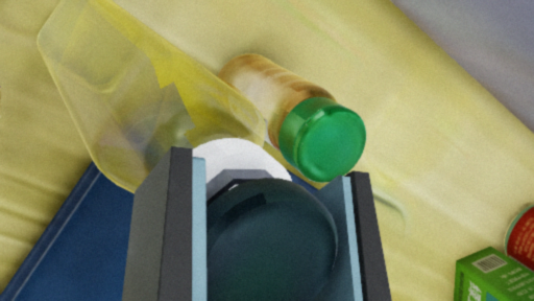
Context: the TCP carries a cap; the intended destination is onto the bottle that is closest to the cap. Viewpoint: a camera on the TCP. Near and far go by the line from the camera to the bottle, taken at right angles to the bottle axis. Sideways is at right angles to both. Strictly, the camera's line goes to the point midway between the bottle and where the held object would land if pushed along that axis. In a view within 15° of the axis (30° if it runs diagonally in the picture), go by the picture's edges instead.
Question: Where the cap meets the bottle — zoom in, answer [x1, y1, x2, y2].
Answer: [160, 71, 390, 301]
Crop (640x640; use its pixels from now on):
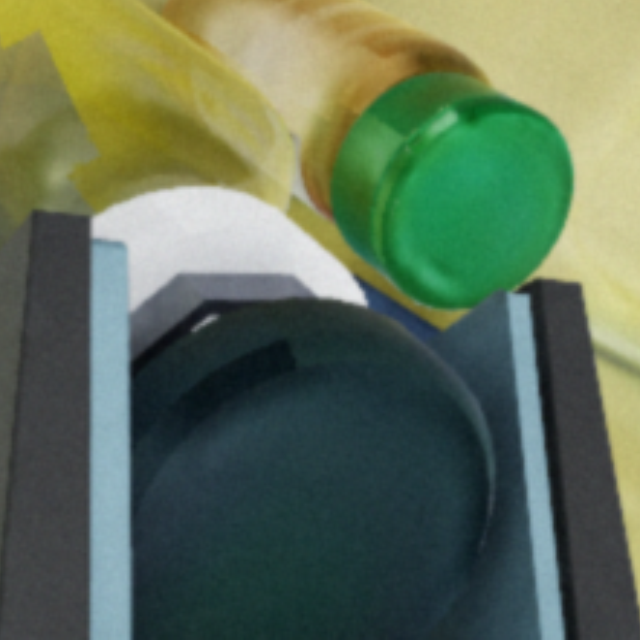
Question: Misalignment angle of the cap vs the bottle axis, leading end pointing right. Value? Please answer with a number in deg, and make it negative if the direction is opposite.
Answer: 1.3
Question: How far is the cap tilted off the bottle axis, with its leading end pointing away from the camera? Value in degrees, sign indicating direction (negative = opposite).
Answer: 6.3
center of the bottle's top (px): (235, 442)
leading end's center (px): (270, 486)
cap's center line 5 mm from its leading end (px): (293, 516)
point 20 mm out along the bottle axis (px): (347, 577)
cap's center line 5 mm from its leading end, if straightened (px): (297, 520)
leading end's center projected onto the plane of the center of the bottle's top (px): (234, 444)
